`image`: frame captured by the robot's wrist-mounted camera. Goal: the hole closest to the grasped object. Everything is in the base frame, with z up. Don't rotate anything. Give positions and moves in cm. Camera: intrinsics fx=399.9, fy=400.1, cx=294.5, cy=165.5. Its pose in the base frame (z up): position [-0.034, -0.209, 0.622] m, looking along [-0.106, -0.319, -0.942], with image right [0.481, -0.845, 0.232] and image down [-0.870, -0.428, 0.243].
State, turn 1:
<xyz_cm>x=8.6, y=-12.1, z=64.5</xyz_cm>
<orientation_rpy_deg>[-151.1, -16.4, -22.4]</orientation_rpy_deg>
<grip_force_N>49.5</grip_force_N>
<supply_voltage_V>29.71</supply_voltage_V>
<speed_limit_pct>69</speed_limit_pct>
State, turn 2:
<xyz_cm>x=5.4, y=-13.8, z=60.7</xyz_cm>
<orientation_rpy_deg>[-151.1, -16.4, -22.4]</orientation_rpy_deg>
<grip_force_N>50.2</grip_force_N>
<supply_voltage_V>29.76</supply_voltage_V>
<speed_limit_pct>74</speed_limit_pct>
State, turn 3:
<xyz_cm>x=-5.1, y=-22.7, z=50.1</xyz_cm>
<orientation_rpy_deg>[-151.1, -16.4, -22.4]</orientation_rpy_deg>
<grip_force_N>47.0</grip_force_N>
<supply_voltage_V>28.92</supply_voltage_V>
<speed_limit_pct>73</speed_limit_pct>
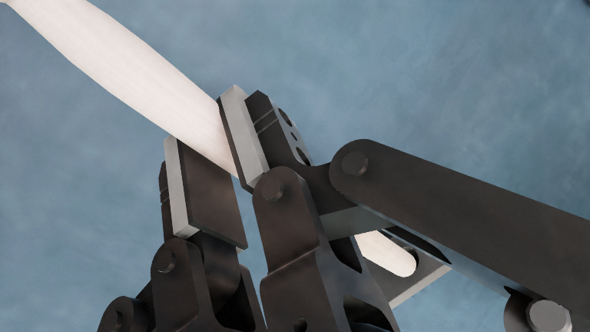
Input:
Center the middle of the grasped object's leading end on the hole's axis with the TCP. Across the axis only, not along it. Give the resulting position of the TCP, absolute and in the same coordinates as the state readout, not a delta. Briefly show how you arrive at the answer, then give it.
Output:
Now at x=-5.1, y=-22.7, z=50.1
Move by x=0.3, y=0.1, z=-0.2
x: -5.1 + 0.3 = -4.8
y: -22.7 + 0.1 = -22.6
z: 50.1 - 0.2 = 49.9
Answer: x=-4.8, y=-22.6, z=49.9
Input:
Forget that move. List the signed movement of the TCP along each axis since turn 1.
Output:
x=-13.7, y=-10.6, z=-14.4
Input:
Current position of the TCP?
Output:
x=-5.1, y=-22.7, z=50.1
